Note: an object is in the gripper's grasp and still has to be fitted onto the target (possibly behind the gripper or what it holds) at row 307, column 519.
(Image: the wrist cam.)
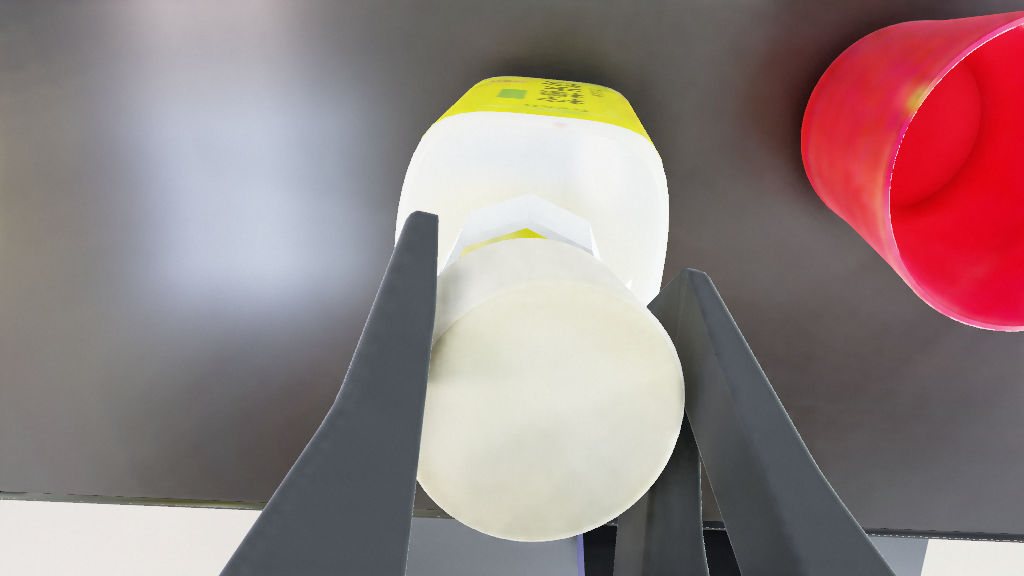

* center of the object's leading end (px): (523, 356)
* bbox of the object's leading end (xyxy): [401, 237, 641, 466]
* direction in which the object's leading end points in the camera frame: [-0.13, -0.27, 0.95]
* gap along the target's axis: 14.1 mm
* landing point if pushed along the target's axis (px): (527, 319)
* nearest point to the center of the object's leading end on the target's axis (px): (514, 343)
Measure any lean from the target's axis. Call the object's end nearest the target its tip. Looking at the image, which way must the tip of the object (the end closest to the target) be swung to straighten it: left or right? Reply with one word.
right
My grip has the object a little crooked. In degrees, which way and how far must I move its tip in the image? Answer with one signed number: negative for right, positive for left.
-10°
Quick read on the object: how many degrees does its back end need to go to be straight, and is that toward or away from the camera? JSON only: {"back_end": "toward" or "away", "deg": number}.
{"back_end": "away", "deg": 5}
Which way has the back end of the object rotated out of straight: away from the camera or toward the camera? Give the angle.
Toward the camera, 5°
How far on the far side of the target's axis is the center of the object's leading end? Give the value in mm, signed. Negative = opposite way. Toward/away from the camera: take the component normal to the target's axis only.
1.8
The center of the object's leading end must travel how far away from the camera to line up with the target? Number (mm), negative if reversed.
-1.8
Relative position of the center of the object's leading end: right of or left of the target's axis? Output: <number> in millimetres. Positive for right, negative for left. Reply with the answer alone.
1.4
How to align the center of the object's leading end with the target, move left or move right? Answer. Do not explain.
left
